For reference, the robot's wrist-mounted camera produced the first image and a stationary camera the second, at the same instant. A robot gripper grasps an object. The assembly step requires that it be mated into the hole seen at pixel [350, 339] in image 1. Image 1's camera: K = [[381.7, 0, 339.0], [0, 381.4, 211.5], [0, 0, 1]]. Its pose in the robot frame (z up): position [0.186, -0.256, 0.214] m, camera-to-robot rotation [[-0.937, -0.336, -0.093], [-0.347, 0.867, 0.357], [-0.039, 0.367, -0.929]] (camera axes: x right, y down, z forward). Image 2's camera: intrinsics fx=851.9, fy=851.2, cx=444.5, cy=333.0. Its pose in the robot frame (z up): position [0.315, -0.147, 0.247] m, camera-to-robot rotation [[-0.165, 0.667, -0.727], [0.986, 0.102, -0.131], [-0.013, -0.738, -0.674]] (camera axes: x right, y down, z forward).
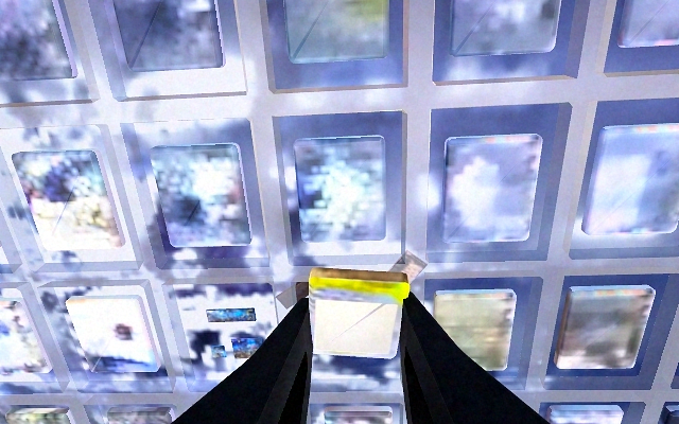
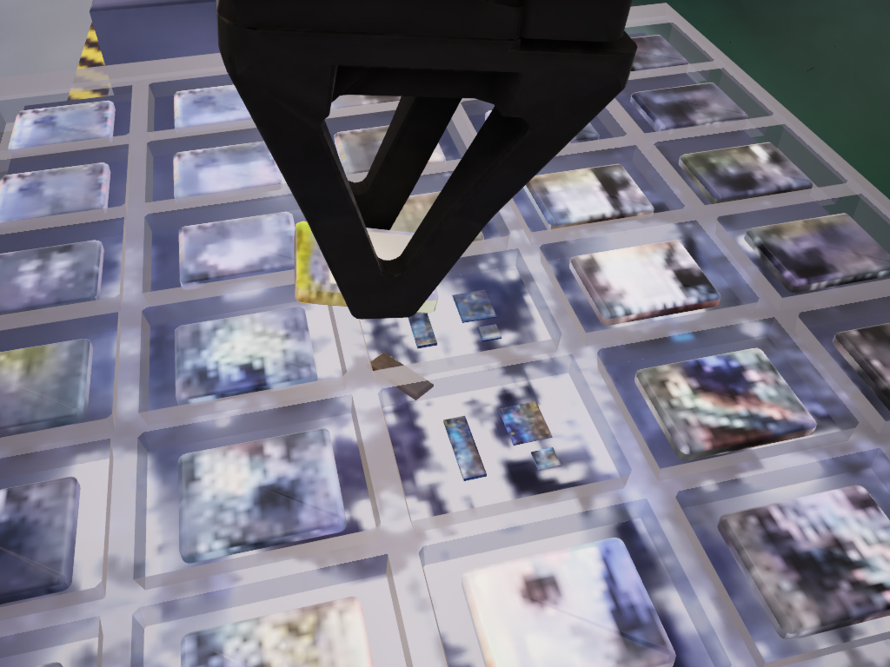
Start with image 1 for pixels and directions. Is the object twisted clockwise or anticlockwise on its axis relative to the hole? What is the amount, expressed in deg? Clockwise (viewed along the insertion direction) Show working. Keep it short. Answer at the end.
Across its leading end, its midline runs from [310, 305] to [401, 311]
Matched to the hole, that would run from [310, 308] to [401, 308]
So it's rolled about 6° clockwise
Answer: 6 degrees clockwise
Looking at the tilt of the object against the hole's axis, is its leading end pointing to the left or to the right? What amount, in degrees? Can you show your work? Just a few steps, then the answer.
Leading end at [355, 308]
10 mm back along its center line: [355, 337]
If it were straight, that would be at [355, 331]
The difference has a component of 0.3 px to the left
At about 3.74 px/mm, that's 0.3 / 3.74 = 0.1 mm
Its back end leans asin(0.1 / 10) = 1° that way, so its leading end points to the right
Answer: 1 degree right
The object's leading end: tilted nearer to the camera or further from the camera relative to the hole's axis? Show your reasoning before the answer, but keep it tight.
If it were straight, the object would be seen about 36° from end-on
It's seen about 49° from end-on
Its back end leans 49 - 36 = 13° further from the camera, so its leading end points nearer to the camera
Answer: nearer
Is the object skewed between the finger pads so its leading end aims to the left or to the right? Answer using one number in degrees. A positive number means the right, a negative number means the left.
0
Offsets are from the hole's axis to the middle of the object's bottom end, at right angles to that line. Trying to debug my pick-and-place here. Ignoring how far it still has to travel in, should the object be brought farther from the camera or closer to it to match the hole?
Farther
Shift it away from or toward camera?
Away
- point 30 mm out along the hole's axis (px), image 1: [348, 416]
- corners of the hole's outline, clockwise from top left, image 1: [290, 281], [405, 279], [403, 391], [302, 392]
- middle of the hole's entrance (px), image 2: [450, 304]
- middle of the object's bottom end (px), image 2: [362, 275]
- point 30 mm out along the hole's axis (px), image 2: [449, 203]
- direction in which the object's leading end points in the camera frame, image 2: [-0.22, 0.75, 0.63]
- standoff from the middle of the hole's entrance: 11.7 mm
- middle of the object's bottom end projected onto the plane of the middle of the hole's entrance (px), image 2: [366, 312]
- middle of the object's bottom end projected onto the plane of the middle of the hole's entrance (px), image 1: [355, 286]
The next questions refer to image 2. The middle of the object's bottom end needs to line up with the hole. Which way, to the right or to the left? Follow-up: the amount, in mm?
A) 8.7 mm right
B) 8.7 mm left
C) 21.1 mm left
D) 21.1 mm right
D
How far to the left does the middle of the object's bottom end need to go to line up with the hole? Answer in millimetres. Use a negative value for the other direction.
-21.1
